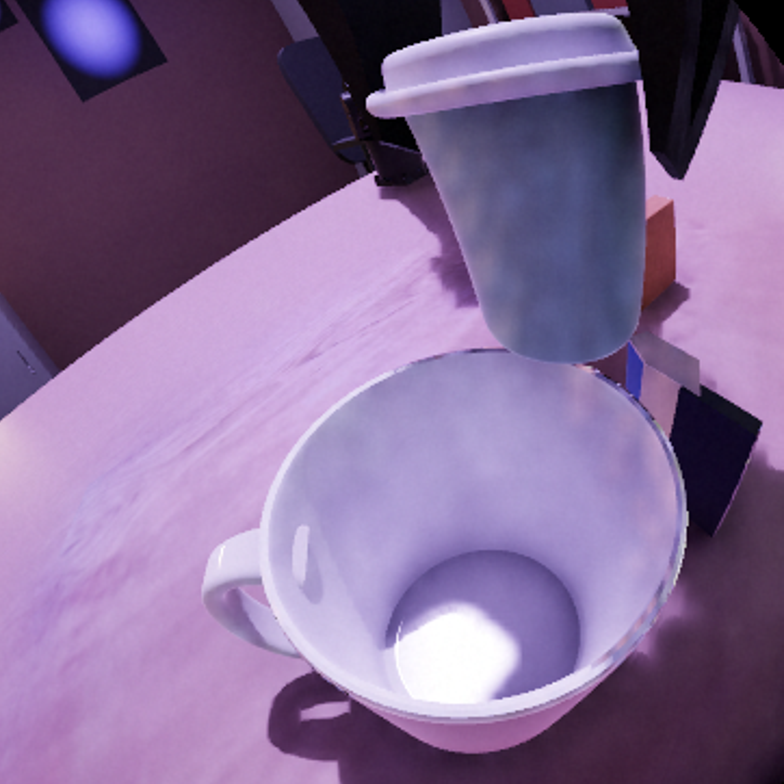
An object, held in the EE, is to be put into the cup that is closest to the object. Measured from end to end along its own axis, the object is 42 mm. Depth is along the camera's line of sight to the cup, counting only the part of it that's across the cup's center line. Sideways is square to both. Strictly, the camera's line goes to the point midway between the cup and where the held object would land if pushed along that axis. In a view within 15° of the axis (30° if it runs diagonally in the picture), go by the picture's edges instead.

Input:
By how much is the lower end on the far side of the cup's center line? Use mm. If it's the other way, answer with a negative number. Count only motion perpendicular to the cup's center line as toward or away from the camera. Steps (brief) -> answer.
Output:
Lower end at [562, 319], cup at [465, 481]
Gap along the axis ≈ 22.2 mm
Pushed straight in, it lands at [565, 426]
Its miss has a component of 48.6 px further from the camera
Scale that way ≈ 4.27 px/mm
Offset = 48.6 / 4.27 = 11.4 mm
So: 11.4
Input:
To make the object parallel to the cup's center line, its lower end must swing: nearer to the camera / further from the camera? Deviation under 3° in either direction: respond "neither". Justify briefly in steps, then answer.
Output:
If it were straight, the object would be seen about 58° from end-on
It's seen about 58° from end-on
Its top leans 58 - 58 = 0°
So: neither
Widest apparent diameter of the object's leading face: 151 px
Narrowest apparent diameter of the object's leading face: 88 px
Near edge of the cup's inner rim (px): [432, 703]
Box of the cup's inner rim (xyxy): [267, 351, 676, 703]
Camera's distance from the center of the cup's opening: 8.1 cm
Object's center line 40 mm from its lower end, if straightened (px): [499, 42]
